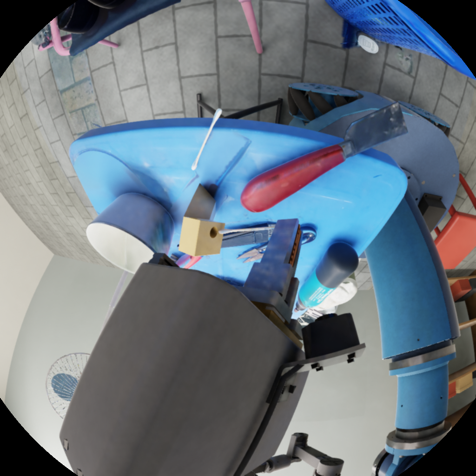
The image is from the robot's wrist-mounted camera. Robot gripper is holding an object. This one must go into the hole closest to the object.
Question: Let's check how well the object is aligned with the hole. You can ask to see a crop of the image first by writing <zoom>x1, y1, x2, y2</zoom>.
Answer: <zoom>190, 180, 290, 280</zoom>
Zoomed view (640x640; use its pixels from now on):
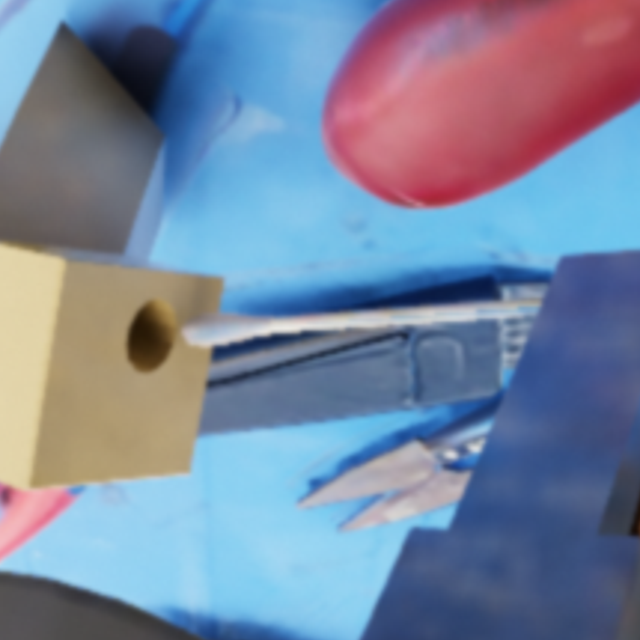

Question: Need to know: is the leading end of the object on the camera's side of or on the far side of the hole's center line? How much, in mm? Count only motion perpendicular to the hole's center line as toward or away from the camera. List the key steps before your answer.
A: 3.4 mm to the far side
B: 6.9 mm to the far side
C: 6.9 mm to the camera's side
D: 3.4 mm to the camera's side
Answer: Leading end at [186, 331], hole at [152, 336]
Gap along the axis ≈ 0.3 mm
Pushed straight in, it lands at [184, 330]
Its miss has a component of 29.9 px away from the camera
Scale that way ≈ 4.36 px/mm
Offset = 29.9 / 4.36 = 6.9 mm
Answer: B

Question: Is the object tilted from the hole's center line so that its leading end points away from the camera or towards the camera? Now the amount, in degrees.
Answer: away, 4 degrees

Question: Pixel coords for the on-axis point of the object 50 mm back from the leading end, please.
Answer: [513, 306]

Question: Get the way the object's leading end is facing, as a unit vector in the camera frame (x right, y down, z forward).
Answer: [-0.84, 0.04, 0.55]
